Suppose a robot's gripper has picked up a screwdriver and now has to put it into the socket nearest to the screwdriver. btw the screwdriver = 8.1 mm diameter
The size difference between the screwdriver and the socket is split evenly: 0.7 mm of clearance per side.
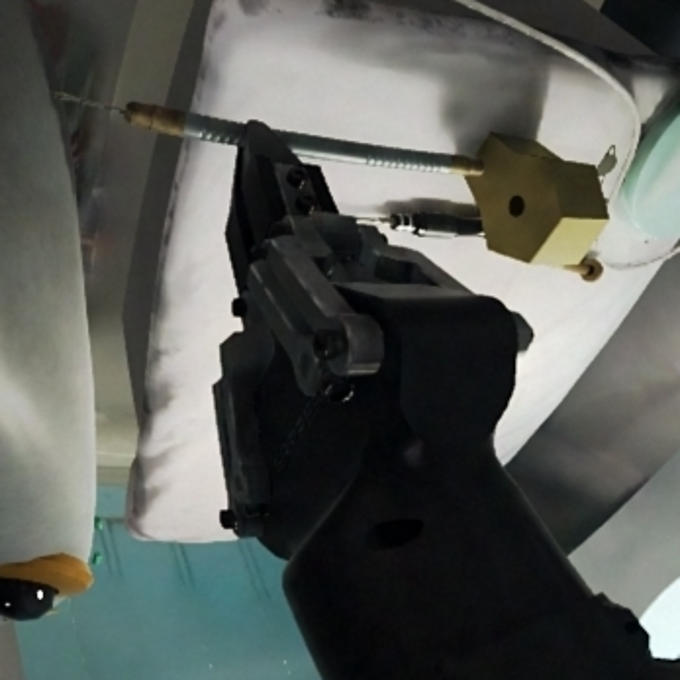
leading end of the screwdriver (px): (480, 166)
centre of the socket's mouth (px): (516, 206)
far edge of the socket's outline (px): (508, 205)
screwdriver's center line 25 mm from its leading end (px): (431, 162)
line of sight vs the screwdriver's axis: 50°
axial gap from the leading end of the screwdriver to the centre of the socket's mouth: 19.0 mm
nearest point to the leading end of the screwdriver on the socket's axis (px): (482, 203)
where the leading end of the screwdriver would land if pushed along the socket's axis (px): (514, 171)
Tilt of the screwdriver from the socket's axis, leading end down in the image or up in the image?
up
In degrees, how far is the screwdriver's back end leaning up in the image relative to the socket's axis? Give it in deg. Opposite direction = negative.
-3
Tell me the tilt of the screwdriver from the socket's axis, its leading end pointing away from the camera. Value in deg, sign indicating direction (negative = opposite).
-1
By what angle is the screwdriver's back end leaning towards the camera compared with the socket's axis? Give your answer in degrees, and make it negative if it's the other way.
-1
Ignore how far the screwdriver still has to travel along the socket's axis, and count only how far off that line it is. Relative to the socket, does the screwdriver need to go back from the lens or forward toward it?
Forward toward the lens, 4.0 mm.
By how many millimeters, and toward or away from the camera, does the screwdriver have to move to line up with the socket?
4.0 mm toward the camera.
